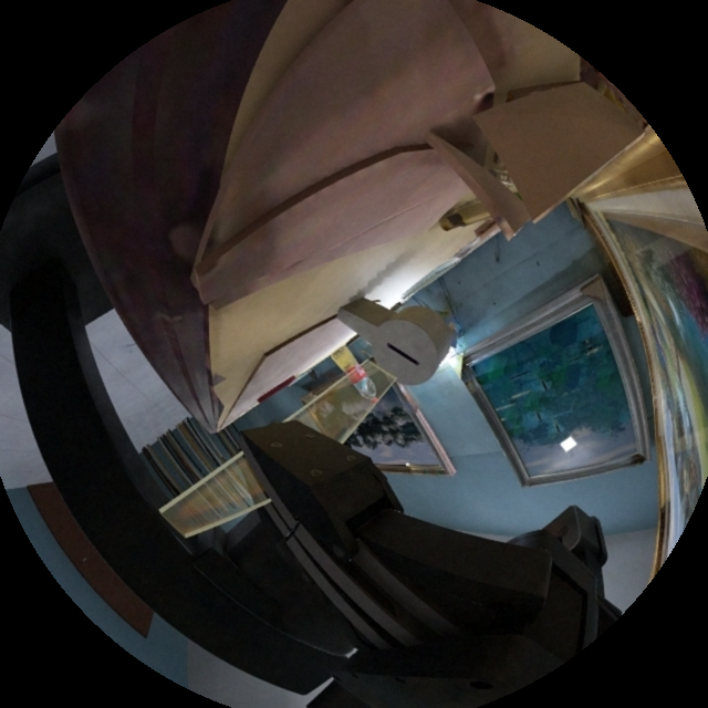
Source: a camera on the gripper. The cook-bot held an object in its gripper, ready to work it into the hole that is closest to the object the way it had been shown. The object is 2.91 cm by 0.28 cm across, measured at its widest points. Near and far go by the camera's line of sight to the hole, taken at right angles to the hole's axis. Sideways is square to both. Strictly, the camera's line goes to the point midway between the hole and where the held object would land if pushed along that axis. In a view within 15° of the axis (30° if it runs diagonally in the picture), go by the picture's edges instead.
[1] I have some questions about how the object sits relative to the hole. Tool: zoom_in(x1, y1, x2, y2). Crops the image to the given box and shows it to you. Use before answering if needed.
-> zoom_in(290, 300, 490, 500)
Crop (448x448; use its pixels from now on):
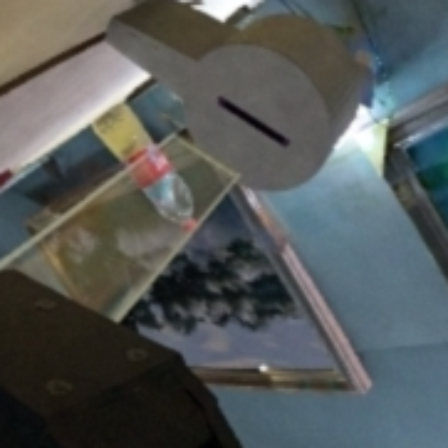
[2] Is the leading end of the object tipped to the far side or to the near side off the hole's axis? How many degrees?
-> far side, 20°
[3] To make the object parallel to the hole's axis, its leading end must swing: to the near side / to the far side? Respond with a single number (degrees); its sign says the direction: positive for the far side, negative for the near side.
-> -20
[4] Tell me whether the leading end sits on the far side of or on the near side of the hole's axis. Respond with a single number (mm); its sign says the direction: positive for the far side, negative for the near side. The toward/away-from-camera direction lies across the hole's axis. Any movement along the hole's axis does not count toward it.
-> 0.4
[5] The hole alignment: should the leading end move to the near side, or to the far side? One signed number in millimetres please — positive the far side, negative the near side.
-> -0.4
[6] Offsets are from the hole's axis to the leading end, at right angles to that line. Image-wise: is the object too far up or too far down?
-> Too far up
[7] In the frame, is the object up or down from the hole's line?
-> It's up from the line in the frame.
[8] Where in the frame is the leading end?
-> (207, 155)
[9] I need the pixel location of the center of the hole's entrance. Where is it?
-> (252, 121)
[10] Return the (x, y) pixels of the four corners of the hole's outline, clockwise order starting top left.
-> (224, 99), (285, 137), (281, 144), (221, 105)
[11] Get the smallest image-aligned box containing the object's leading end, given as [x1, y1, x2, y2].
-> [176, 132, 240, 176]
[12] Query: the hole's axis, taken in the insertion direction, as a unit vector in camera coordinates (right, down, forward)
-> [0.57, -0.42, 0.71]
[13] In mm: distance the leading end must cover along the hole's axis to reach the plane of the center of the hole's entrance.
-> 33.7 mm
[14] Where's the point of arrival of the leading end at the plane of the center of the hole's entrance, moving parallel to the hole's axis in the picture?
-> (247, 117)
